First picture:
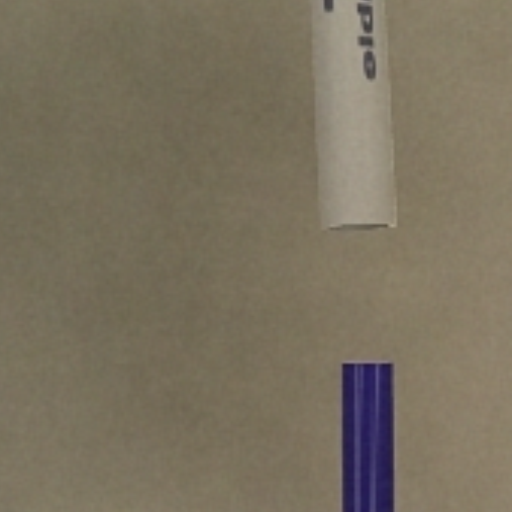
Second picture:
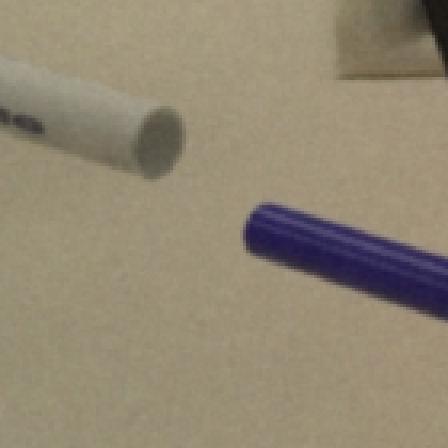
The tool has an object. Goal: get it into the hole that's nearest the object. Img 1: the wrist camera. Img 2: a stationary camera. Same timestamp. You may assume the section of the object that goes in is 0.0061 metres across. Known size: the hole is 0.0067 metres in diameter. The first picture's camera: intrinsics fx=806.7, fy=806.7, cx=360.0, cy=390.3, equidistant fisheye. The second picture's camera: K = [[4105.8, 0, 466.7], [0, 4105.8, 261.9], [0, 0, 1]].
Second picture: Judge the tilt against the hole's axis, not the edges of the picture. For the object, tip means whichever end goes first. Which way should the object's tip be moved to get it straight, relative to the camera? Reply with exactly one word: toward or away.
toward

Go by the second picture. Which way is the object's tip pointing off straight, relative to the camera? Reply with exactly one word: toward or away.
away

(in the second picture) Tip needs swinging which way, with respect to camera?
Toward the camera.

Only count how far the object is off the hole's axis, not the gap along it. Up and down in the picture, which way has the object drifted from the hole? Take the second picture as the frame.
Down

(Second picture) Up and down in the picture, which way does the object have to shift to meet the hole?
Up

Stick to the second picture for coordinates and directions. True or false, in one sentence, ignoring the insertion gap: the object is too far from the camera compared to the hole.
True, it is too far from the camera.
